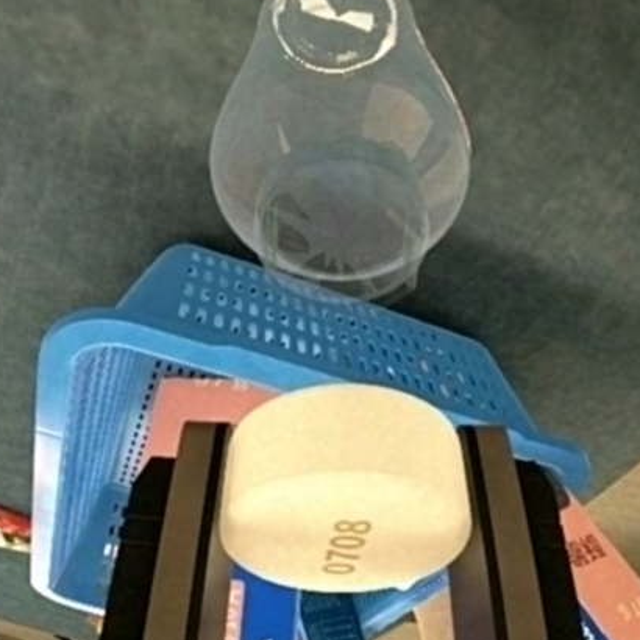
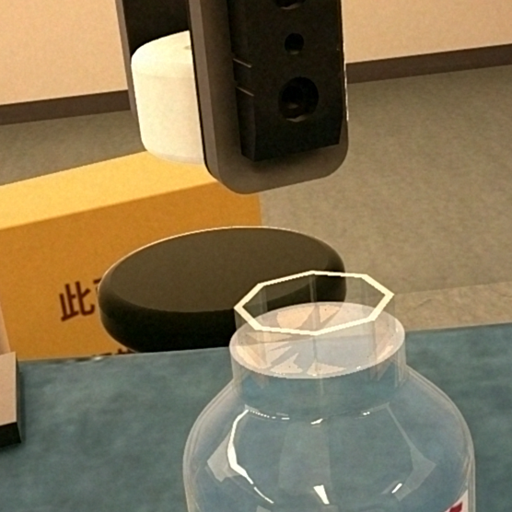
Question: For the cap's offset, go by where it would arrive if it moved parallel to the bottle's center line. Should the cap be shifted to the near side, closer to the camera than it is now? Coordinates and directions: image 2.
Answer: No

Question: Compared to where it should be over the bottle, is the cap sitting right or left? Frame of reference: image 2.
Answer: left

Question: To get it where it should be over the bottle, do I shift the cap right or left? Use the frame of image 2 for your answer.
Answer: right
